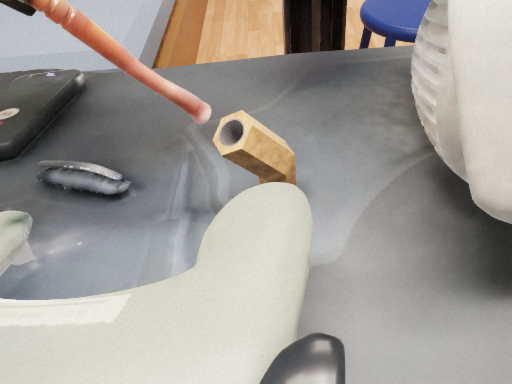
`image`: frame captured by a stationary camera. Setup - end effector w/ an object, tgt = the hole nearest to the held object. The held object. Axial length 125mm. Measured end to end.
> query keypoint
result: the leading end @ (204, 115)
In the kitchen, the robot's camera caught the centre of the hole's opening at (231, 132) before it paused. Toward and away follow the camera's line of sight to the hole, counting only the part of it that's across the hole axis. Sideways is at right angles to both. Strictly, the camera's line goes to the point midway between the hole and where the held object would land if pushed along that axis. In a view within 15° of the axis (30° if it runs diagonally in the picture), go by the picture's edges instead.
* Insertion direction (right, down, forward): [0.58, 0.29, 0.76]
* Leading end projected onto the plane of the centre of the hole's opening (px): (231, 132)
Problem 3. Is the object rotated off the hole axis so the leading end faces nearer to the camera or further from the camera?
Nearer
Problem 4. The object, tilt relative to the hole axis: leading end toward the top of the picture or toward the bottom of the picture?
Down
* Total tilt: 8°
